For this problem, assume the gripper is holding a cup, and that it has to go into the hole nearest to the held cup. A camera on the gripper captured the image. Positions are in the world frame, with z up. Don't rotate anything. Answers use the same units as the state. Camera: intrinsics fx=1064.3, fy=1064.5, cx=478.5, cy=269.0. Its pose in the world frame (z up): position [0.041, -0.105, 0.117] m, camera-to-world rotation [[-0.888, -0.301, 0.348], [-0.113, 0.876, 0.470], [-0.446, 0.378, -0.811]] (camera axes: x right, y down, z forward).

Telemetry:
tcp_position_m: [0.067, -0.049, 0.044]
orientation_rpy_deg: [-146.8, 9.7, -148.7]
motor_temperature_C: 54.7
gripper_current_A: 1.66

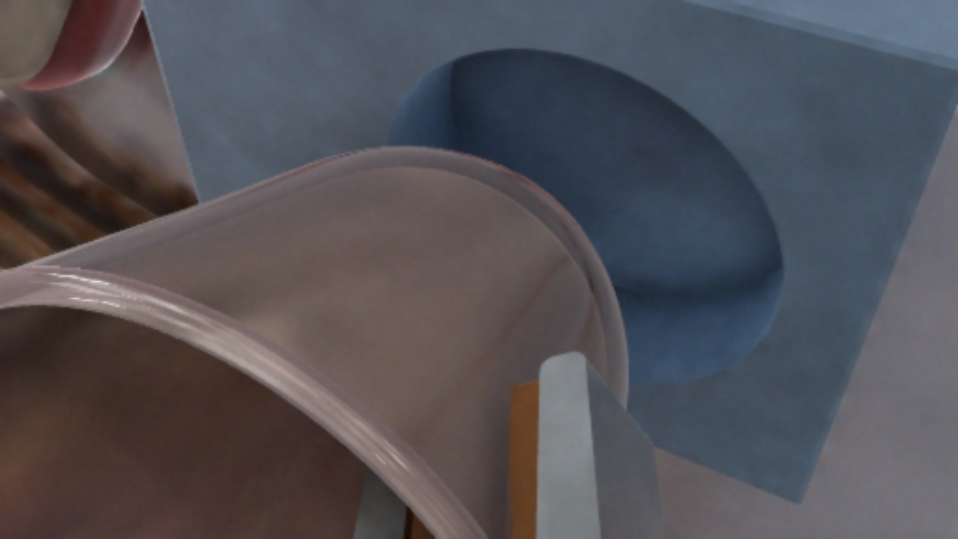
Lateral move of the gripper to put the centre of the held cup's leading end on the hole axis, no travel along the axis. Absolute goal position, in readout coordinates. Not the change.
[0.056, -0.056, 0.047]
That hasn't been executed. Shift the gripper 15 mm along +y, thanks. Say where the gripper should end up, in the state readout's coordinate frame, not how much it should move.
[0.067, -0.034, 0.044]
